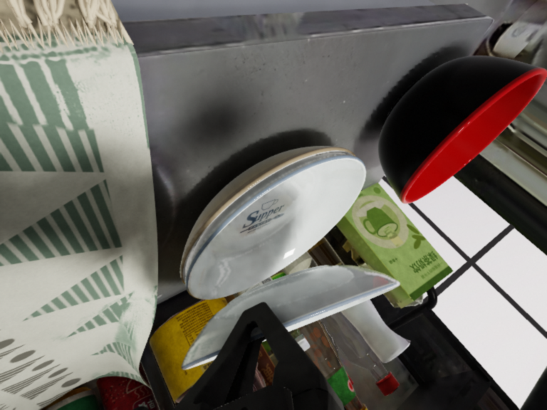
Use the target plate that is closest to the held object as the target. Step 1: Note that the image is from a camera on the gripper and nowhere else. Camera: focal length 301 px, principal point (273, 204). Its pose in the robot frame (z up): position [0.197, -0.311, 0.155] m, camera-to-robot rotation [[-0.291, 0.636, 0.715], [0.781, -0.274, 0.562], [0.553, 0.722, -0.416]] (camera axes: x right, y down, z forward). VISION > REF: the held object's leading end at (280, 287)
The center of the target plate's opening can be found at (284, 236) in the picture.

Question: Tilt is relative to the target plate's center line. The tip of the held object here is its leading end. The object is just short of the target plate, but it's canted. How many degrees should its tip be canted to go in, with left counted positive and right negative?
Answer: +15°

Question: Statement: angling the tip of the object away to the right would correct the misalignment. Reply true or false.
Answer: false

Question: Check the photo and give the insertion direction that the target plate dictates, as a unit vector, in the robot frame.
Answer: [0.00, 0.00, -1.00]

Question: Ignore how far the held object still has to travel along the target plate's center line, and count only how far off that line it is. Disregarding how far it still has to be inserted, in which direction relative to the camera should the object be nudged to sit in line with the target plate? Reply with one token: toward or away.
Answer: away

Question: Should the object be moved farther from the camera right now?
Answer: Yes

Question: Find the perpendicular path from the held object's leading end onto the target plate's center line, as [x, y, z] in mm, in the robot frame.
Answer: [6.2, 37.8, 0.0]

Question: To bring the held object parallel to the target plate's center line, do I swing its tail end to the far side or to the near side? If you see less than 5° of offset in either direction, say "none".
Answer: none

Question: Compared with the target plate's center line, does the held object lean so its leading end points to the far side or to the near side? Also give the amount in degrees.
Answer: 2° to the near side

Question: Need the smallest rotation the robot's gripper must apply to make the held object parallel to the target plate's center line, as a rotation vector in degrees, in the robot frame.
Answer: [-11, -10, 0]

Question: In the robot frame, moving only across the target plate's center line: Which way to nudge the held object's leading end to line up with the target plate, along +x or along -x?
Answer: +x
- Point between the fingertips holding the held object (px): (257, 311)
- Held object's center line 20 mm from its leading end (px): (289, 312)
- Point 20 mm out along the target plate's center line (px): (297, 253)
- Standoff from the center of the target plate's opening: 41.5 mm
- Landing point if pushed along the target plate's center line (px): (253, 247)
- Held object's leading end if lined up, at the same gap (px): (311, 272)
